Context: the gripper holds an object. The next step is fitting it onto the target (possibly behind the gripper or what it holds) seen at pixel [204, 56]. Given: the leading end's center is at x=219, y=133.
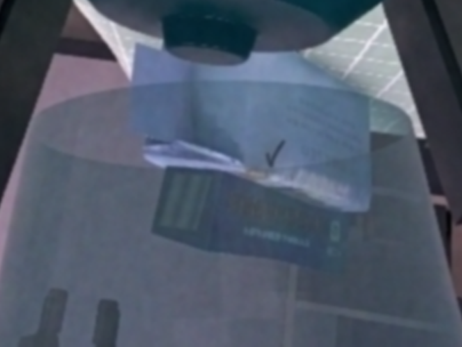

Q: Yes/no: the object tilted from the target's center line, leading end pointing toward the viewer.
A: no
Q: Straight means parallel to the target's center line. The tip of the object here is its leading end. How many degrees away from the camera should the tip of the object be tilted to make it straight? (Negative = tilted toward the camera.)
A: -5°
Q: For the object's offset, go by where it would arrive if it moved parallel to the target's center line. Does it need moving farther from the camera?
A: No.
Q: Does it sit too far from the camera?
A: Yes.
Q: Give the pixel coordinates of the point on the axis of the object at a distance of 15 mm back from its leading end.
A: x=222, y=265
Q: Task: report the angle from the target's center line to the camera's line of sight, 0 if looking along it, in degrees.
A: 78 deg
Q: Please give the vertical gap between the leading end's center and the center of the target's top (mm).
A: 7.2 mm
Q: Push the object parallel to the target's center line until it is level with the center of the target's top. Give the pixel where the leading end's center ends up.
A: x=226, y=76
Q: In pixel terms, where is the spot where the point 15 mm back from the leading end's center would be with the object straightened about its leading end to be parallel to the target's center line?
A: x=202, y=264
